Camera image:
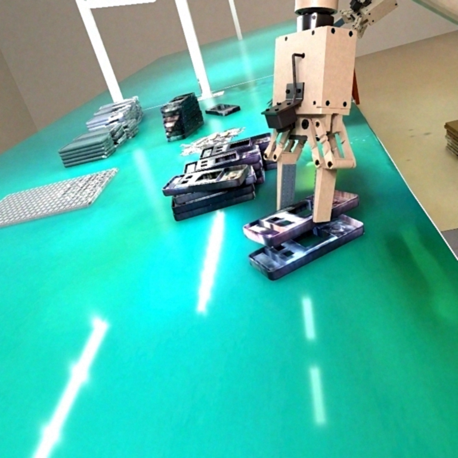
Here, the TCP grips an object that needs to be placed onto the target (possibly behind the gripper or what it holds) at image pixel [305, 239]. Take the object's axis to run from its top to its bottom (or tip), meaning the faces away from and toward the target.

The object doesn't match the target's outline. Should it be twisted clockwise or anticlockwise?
clockwise
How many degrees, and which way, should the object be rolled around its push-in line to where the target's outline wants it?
7° clockwise.
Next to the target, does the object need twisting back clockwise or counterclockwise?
clockwise
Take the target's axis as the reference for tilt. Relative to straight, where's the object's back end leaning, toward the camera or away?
It's leaning away from the camera.
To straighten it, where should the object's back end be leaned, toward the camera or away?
It should be leaned toward the camera.
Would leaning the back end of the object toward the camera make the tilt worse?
No
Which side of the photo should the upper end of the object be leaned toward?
The left.
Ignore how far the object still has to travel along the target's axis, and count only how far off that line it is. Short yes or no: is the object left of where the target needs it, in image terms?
No
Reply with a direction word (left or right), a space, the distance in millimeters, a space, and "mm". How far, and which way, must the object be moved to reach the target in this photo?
left 2.1 mm
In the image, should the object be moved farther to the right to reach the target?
No
